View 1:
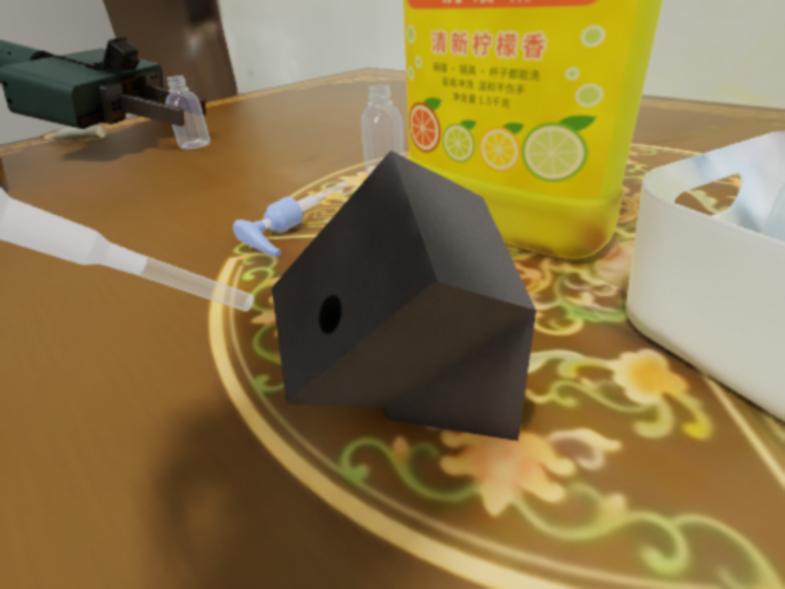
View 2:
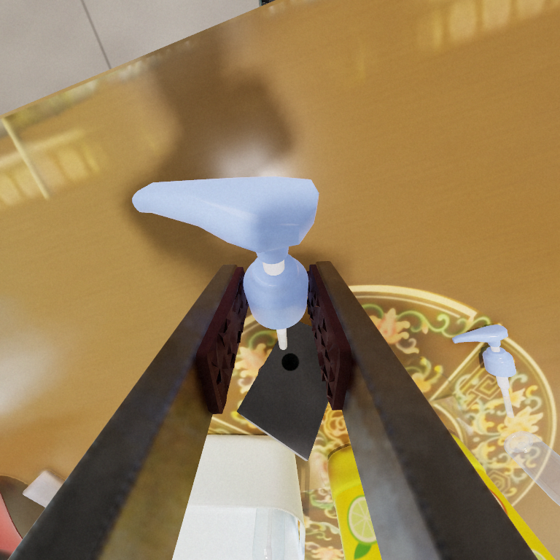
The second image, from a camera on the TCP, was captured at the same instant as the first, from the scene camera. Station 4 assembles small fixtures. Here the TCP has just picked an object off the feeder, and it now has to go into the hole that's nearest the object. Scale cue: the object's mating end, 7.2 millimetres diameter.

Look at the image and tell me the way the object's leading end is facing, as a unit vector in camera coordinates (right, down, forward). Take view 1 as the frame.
[0.68, 0.32, 0.66]
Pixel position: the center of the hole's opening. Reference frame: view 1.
[329, 314]
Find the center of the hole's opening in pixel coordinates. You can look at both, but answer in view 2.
[290, 361]
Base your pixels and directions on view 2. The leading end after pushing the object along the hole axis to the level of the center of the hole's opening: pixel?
[285, 362]
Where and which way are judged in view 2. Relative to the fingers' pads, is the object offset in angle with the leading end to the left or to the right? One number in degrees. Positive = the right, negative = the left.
1.1
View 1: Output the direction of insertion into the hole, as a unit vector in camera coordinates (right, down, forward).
[0.75, 0.18, 0.64]
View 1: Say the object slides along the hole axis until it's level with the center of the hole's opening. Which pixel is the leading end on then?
[335, 318]
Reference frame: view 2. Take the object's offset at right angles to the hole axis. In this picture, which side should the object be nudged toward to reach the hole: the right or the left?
It should be nudged toward the right.
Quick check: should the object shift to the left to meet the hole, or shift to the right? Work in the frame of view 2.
It should shift to the right.
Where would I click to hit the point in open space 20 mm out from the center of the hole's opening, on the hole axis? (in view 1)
[270, 303]
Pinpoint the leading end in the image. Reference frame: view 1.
[248, 302]
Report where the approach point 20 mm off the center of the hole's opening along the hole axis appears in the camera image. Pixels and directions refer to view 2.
[289, 350]
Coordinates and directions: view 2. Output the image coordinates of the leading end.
[283, 345]
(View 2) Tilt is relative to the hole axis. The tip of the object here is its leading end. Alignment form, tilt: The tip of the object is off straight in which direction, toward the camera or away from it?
The tip is off straight by 8.7° away from the camera.
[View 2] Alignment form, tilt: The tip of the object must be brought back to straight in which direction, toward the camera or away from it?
The tip must be brought back 8.7° toward the camera.
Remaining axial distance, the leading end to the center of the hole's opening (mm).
27.7 mm
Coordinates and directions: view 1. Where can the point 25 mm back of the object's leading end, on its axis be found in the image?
[152, 269]
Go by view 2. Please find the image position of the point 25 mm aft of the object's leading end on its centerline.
[281, 331]
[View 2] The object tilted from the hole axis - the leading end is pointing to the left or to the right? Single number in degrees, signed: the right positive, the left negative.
-0.5
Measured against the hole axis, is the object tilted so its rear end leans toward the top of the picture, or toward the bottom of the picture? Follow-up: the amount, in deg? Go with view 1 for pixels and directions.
8.3° up
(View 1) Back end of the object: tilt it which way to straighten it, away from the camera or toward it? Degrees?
Away from the camera, 2.6°
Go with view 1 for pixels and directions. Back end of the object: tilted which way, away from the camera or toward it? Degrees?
Toward the camera, 2.6°
